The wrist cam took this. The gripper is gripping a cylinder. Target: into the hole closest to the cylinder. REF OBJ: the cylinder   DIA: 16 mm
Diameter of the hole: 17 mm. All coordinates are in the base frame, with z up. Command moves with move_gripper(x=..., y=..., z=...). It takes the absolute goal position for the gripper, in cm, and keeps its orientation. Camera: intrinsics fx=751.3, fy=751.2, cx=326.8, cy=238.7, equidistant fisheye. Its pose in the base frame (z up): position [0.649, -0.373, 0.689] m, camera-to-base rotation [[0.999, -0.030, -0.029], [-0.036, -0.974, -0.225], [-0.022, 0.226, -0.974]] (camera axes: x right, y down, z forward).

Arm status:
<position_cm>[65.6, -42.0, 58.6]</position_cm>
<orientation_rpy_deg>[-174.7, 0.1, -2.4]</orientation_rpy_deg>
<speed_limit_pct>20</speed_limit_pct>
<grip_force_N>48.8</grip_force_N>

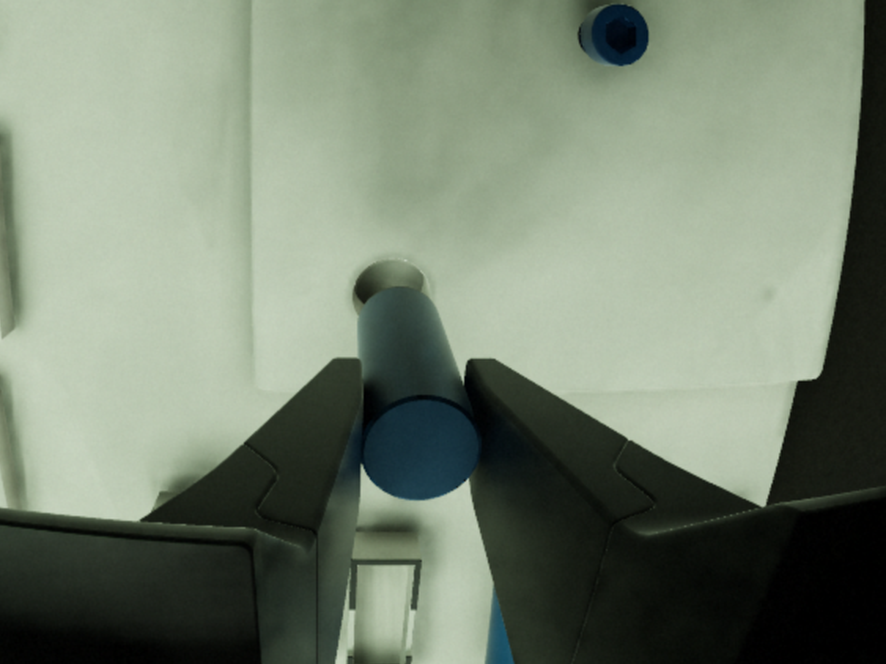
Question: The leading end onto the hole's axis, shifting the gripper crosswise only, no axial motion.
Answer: move_gripper(x=65.6, y=-42.2, z=58.6)
